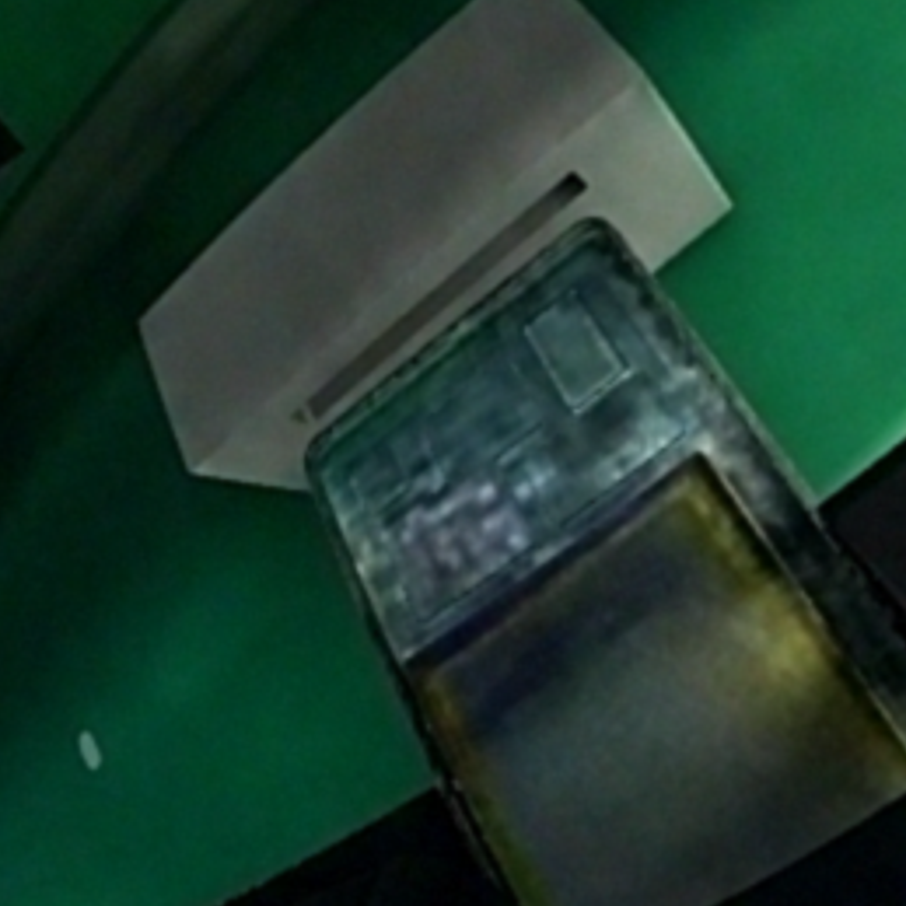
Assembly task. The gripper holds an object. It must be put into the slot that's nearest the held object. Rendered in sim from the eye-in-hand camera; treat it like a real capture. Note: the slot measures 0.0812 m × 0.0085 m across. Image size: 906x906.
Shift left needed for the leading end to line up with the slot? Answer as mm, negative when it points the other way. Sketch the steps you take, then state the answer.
Leading end at (446, 339), slot at (430, 306)
Gap along the axis ≈ 9.9 mm
Pushed straight in, it lands at (425, 303)
Its miss has a component of 3.0 px left
Scale that way ≈ 4.85 px/mm
Offset = 3.0 / 4.85 = 0.6 mm
Final answer: -0.6
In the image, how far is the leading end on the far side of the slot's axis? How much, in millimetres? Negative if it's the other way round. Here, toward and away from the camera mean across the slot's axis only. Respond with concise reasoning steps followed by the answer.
Leading end at (446, 339), slot at (430, 306)
Gap along the axis ≈ 9.9 mm
Pushed straight in, it lands at (425, 303)
Its miss has a component of 5.6 px to the near side
Scale that way ≈ 2.56 px/mm
Offset = 5.6 / 2.56 = 2.2 mm
Final answer: -2.2
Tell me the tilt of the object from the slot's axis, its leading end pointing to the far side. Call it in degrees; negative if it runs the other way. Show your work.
If it were straight, the object would be seen about 61° from end-on
It's seen about 54° from end-on
Its back end leans 61 - 54 = 7° to the near side, so its leading end points to the far side
Final answer: +7
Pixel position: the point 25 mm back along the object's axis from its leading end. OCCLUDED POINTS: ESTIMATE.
(498, 437)
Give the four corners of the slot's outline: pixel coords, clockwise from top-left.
(286, 418), (572, 170), (589, 186), (311, 424)
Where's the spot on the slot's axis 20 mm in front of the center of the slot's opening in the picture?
(475, 381)
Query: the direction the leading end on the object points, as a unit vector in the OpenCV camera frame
[-0.48, -0.69, 0.55]
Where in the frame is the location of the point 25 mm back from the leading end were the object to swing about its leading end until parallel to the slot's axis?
(507, 440)
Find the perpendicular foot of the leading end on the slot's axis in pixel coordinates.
(452, 342)
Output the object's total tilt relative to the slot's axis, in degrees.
8°
